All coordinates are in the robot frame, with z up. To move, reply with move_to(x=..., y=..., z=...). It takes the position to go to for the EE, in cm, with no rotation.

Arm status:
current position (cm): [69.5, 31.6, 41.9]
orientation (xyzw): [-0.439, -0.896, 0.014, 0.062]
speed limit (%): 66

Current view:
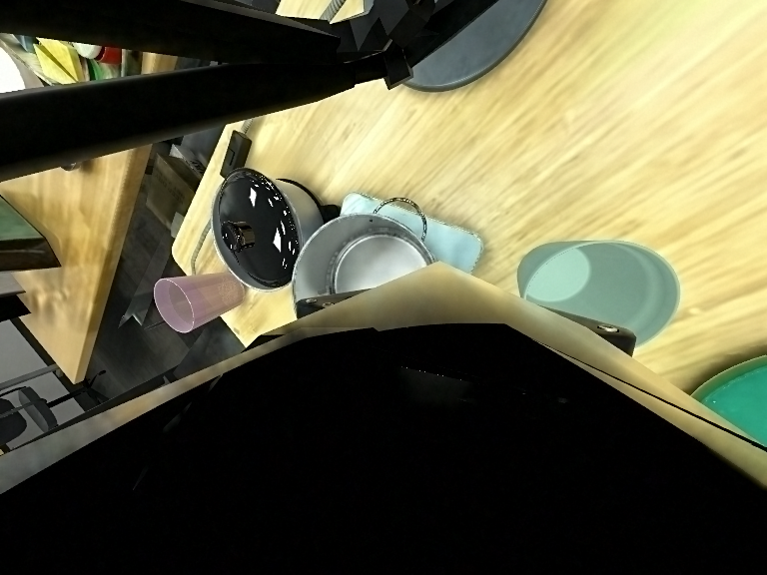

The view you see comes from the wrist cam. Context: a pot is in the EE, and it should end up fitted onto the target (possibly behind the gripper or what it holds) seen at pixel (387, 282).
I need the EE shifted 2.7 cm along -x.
move_to(x=66.8, y=31.6, z=41.9)
